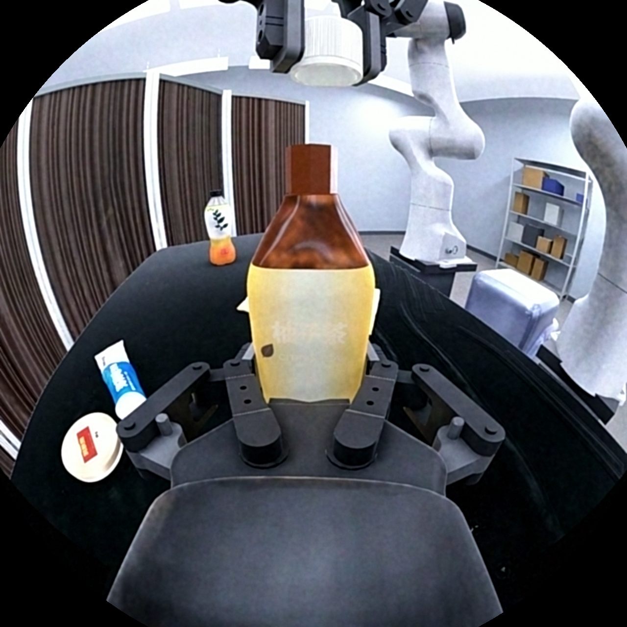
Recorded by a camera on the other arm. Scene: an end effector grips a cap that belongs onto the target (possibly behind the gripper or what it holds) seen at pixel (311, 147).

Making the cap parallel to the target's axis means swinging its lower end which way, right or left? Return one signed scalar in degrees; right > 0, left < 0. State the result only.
0.9

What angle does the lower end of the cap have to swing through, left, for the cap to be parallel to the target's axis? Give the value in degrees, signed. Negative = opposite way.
-0.9

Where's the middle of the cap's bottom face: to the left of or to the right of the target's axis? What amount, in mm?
6.3 mm right

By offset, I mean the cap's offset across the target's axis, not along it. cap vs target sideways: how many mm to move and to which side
6.3 mm, left

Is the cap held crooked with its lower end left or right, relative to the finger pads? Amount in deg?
0.3 degrees left

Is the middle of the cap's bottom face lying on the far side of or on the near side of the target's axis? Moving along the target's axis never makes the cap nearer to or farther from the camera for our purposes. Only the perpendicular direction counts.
Near side
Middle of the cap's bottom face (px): (326, 76)
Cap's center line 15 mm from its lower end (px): (326, 48)
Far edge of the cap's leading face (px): (325, 87)
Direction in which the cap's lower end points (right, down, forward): [-0.02, 0.84, 0.54]
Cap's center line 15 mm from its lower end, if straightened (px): (326, 49)
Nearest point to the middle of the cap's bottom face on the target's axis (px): (311, 86)
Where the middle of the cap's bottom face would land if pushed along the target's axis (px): (326, 143)
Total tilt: 2.3 degrees
